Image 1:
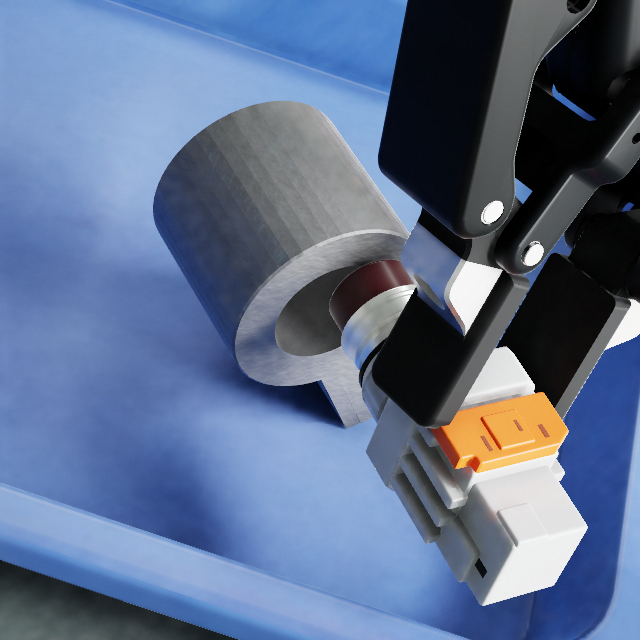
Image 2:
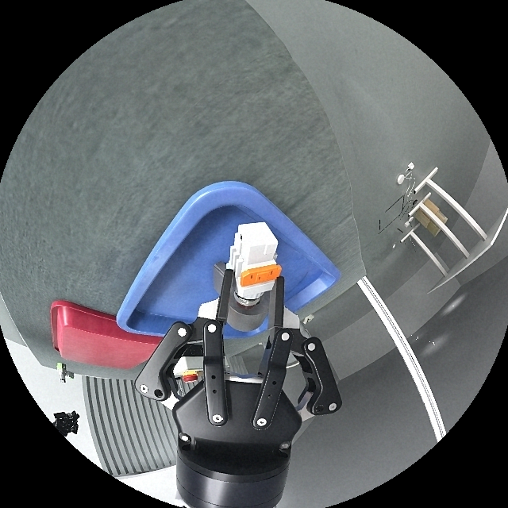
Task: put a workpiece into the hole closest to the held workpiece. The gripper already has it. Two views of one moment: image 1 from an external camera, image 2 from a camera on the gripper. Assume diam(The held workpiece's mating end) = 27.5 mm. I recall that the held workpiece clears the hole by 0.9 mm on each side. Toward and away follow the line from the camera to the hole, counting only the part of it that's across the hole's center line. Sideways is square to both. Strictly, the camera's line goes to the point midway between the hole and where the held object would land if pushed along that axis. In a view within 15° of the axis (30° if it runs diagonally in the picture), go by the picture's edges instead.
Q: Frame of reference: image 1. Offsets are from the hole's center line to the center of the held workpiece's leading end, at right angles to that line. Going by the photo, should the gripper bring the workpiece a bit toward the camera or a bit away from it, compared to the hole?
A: A bit away from the camera, 2.4 mm.
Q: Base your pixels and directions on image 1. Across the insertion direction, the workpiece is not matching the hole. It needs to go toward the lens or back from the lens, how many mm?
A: Back from the lens, 2.4 mm.
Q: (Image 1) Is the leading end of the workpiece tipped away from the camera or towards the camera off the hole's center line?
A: towards
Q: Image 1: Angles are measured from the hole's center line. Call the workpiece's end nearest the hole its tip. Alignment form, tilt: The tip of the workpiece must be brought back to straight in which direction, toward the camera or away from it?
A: The tip must be brought back 2° away from the camera.
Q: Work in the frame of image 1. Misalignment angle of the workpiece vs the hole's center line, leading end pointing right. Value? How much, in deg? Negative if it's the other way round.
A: 1
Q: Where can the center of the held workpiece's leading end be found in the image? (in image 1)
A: (368, 288)
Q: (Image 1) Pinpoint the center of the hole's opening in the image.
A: (331, 311)
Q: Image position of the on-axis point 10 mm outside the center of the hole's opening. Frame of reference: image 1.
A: (351, 342)
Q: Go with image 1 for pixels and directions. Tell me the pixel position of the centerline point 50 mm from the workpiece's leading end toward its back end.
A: (470, 453)
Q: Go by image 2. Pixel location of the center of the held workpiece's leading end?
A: (246, 300)
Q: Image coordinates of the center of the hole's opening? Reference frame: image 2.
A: (249, 292)
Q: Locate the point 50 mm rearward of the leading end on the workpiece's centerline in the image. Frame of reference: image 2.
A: (253, 265)
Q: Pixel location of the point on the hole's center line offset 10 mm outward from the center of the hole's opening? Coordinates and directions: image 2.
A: (251, 287)
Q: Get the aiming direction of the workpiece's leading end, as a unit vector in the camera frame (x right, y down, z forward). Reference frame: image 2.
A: [-0.13, 0.71, 0.69]
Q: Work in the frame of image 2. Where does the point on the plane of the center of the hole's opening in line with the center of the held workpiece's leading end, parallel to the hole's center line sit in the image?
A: (246, 301)
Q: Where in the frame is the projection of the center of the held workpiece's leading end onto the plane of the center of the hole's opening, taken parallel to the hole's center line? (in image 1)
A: (364, 283)
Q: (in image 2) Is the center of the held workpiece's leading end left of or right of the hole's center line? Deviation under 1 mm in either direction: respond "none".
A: left
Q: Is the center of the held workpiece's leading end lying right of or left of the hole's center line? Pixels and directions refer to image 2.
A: left
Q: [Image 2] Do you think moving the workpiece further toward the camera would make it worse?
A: Yes
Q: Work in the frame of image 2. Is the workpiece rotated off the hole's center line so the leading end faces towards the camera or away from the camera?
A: towards
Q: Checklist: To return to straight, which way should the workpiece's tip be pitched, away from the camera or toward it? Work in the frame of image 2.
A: The tip should be pitched 2° away from the camera.
